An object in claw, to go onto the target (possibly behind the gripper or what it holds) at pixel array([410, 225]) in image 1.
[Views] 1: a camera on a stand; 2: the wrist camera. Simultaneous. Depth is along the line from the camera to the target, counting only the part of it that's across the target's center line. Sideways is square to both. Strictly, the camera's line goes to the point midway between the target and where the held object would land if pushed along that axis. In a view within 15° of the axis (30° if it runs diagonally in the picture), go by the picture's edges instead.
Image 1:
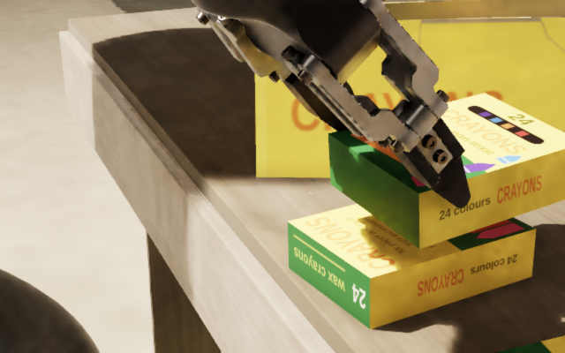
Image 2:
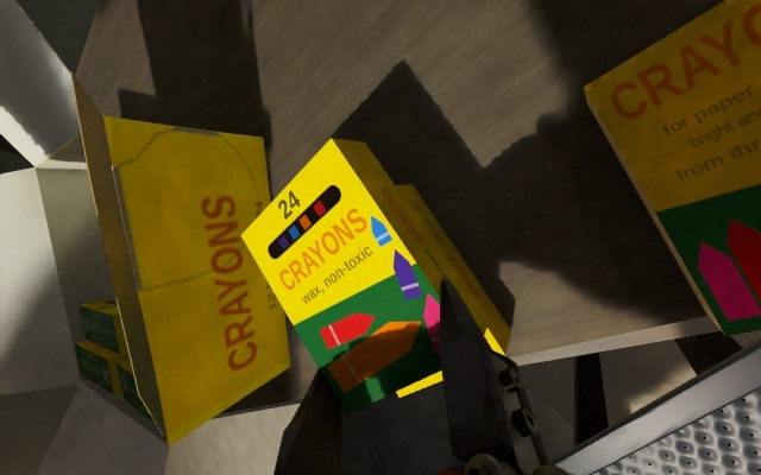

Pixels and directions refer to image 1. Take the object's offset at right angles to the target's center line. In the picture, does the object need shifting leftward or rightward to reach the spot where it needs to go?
It needs shifting leftward.
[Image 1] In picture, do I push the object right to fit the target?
No
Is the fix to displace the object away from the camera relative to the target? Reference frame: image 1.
No
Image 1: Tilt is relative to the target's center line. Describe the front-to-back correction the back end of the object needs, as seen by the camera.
Leaning away from the camera
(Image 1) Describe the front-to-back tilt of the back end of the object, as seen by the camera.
Leaning toward the camera
